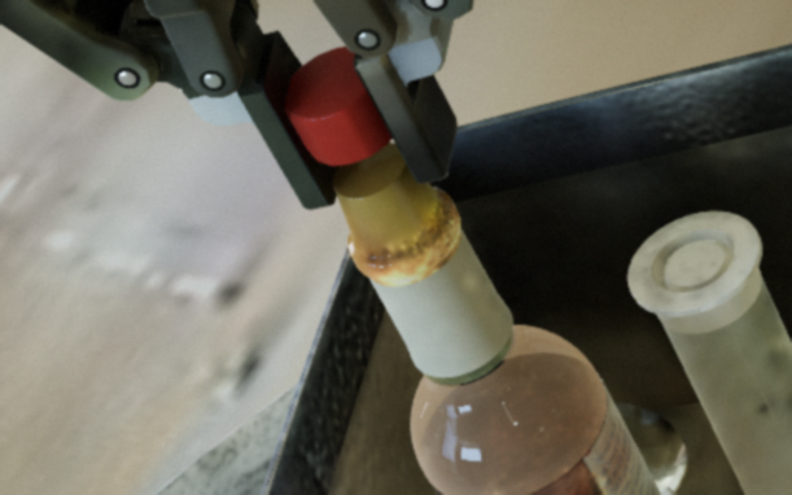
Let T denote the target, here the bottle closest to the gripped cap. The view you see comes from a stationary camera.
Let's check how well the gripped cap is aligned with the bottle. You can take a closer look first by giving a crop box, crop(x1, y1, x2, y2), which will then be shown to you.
crop(240, 30, 460, 250)
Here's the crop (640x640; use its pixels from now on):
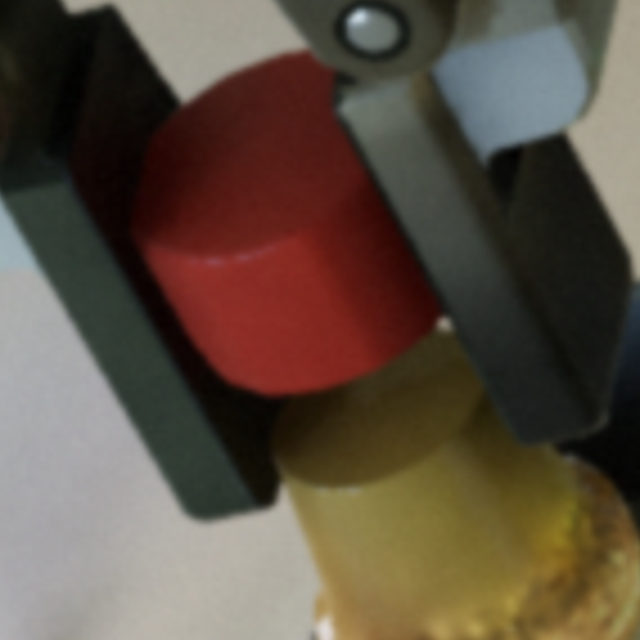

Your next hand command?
Move the gripped cap 1.9 mm to the left and 2.6 mm nearer to the camera. Then push it straight on.

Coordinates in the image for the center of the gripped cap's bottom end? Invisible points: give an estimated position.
[341, 288]

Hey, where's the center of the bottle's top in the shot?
[379, 406]

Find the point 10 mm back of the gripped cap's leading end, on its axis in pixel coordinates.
[288, 193]

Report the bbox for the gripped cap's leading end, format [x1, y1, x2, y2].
[203, 184, 480, 393]

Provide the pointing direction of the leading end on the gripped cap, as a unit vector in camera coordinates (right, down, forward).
[0.39, 0.70, 0.60]

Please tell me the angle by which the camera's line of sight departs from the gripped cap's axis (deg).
55.7 degrees

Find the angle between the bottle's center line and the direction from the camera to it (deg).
54.1 degrees

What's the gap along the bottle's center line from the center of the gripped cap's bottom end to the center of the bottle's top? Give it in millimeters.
9.8 mm

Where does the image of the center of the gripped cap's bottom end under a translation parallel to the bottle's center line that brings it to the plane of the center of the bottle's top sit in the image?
[391, 378]

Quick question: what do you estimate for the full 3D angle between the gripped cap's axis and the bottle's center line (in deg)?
0.9 degrees
